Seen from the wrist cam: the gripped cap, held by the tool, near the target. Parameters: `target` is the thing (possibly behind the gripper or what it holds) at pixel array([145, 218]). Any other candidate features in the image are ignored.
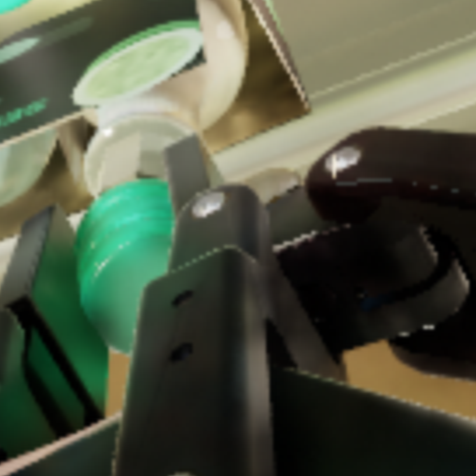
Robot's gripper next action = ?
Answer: Swing the gripped cap's rear end 8.8° to the left and 4.3° away from the viewer, pivoting on its leading end. Then guide it straight on.
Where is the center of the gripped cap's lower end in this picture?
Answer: [143, 238]
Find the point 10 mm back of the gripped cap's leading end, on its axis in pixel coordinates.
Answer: [150, 273]
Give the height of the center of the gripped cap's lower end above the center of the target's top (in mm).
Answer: 5.1
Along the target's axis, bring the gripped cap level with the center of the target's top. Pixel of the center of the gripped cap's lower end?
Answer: [144, 220]
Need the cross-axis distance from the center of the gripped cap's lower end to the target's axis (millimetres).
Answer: 0.5
